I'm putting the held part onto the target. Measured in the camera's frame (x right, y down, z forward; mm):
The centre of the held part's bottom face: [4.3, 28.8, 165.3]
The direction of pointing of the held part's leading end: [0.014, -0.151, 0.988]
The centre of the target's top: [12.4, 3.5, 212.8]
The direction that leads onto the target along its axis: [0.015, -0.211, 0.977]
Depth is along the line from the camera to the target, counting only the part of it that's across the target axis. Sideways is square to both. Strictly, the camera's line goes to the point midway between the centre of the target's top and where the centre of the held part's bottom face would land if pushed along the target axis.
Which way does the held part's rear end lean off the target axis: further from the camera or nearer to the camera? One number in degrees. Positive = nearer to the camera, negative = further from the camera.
+3.4

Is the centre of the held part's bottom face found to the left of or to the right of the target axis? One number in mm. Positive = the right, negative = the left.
-8.8

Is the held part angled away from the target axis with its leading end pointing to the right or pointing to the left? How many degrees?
Left, 0.4°

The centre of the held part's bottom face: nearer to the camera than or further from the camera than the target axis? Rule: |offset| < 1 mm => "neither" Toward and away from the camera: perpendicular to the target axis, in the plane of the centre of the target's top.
Further
